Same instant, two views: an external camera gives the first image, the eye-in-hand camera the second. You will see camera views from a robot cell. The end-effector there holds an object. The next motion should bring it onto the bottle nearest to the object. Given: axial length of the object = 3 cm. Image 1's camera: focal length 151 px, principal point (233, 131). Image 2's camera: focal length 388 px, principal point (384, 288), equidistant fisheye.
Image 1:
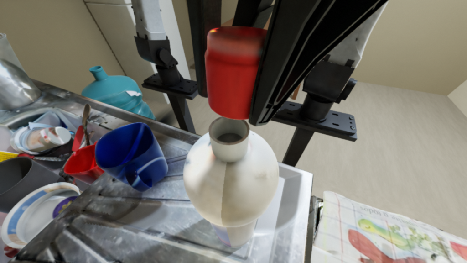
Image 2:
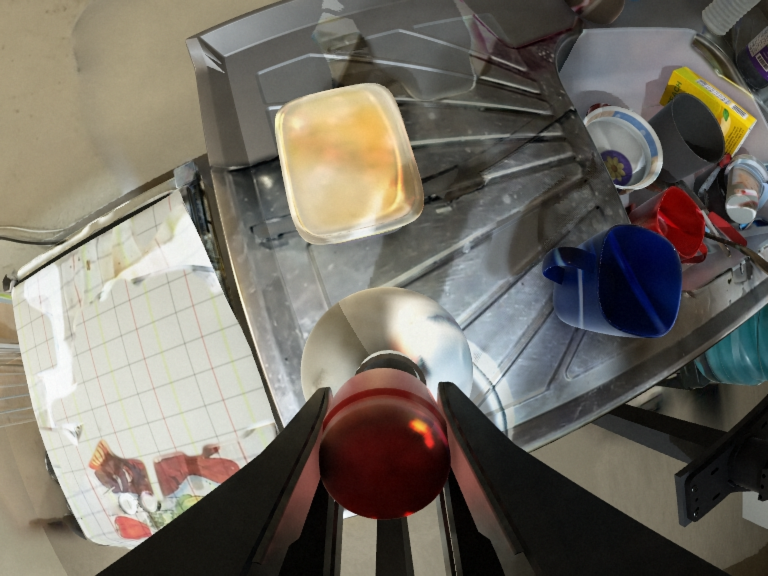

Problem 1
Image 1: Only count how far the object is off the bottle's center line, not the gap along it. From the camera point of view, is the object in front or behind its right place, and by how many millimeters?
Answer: Behind, 2.6 mm
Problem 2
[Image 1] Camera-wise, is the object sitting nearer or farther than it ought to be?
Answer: farther
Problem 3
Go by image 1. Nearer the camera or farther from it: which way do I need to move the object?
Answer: Nearer the camera.
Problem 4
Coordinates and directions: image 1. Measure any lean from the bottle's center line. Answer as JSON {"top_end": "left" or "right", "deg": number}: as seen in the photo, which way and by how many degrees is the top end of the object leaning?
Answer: {"top_end": "right", "deg": 3.8}
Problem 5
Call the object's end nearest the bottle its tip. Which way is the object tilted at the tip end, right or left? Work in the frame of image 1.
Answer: Left
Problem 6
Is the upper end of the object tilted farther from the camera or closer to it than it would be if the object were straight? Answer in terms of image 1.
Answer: farther
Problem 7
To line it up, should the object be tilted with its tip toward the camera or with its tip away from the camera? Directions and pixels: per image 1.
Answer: Tilt it 4.1° with its tip away from the camera.
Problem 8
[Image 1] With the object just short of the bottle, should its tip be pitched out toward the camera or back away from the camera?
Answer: Back away from the camera
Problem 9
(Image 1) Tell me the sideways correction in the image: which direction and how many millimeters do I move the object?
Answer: Left, 4.7 mm
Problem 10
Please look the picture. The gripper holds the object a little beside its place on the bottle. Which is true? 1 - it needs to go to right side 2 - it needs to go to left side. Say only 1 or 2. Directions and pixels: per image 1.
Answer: 2
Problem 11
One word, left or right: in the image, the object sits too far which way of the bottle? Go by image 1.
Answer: right
